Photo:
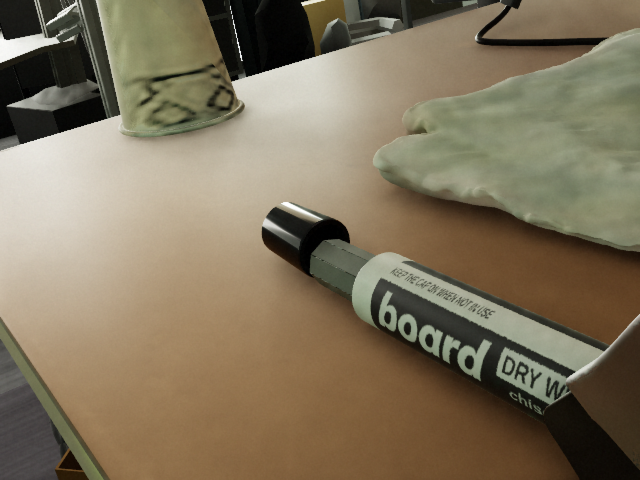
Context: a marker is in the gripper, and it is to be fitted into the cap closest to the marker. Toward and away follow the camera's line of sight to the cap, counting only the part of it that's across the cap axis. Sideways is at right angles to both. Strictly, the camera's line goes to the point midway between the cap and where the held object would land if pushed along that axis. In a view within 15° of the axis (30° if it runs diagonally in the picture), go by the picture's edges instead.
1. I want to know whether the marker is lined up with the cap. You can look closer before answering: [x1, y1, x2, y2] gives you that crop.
[280, 150, 450, 320]
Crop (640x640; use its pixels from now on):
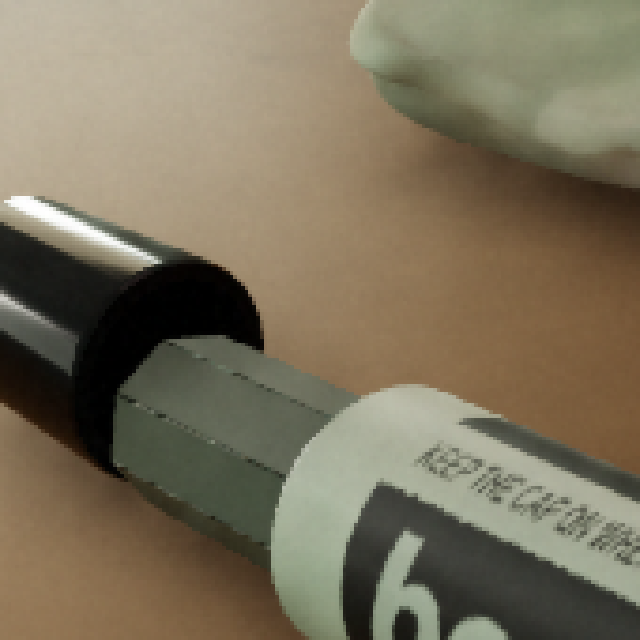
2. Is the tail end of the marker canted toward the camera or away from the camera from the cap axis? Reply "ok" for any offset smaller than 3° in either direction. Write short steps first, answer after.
Leading end at (187, 420)
30 mm back along its center line: (428, 539)
If it were straight, that would be at (429, 551)
The difference has a component of 7.2 px toward the camera
At about 11.38 px/mm, that's 7.2 / 11.38 = 0.6 mm
Its tail end leans asin(0.6 / 30) = 1° that way, so its leading end points away from the camera
So: ok
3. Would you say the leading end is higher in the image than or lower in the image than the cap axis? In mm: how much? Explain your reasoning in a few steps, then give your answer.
Leading end at (187, 420), cap at (171, 373)
Gap along the axis ≈ 3.3 mm
Pushed straight in, it lands at (163, 407)
Its miss has a component of 33.6 px down in the image
Scale that way ≈ 13.31 px/mm
Offset = 33.6 / 13.31 = 2.5 mm
So: Lower, 2.5 mm
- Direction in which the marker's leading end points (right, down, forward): [-0.51, -0.23, 0.83]
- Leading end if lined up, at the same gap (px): (194, 385)
